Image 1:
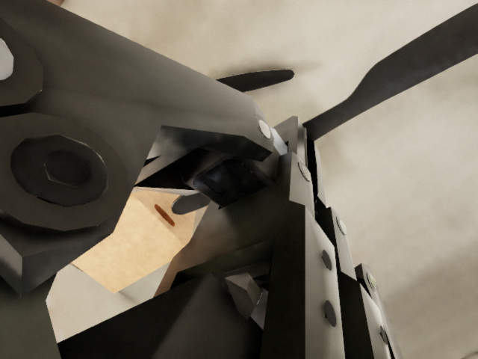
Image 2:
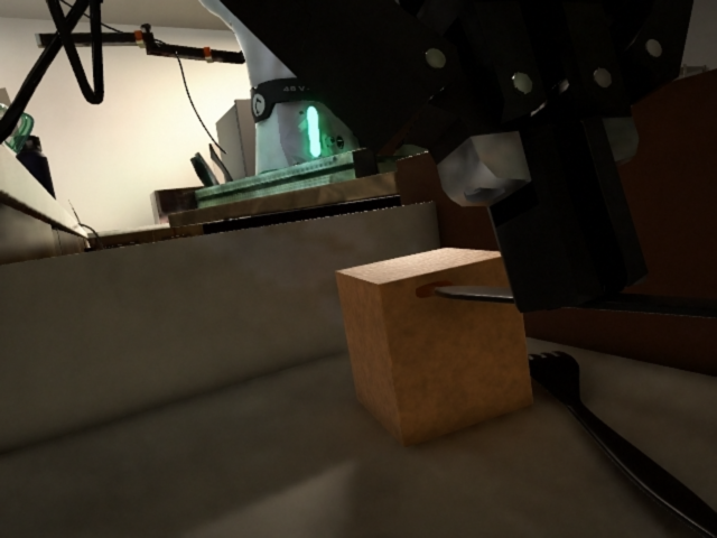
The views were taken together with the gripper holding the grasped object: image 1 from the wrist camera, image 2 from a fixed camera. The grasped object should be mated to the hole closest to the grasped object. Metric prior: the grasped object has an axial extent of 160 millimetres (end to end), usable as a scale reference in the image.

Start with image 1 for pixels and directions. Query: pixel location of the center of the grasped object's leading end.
(173, 211)
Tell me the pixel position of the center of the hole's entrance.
(164, 215)
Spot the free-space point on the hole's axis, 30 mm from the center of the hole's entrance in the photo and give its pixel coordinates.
(213, 185)
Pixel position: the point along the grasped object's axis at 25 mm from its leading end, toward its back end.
(212, 187)
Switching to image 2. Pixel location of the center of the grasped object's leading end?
(440, 291)
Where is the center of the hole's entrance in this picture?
(434, 289)
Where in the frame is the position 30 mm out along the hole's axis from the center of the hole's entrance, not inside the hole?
(481, 301)
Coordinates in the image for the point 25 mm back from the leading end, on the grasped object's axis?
(480, 293)
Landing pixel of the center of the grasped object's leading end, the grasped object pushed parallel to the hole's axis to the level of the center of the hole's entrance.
(433, 289)
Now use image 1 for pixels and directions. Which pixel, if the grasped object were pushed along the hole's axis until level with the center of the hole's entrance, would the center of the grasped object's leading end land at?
(165, 216)
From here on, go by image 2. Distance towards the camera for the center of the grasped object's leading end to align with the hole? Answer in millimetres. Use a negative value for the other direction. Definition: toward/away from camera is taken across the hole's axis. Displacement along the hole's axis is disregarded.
-0.4
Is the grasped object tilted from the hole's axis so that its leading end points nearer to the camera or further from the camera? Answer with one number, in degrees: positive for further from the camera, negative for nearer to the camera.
1
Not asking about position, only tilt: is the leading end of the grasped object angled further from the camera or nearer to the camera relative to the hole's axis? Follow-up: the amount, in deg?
1 degree further
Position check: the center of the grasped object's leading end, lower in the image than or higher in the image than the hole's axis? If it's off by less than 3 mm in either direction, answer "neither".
neither
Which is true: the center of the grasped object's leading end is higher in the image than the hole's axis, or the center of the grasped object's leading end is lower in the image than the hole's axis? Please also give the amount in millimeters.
0.1 mm lower
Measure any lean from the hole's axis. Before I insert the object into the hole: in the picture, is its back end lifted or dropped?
Lifted
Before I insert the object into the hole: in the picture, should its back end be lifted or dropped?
Dropped
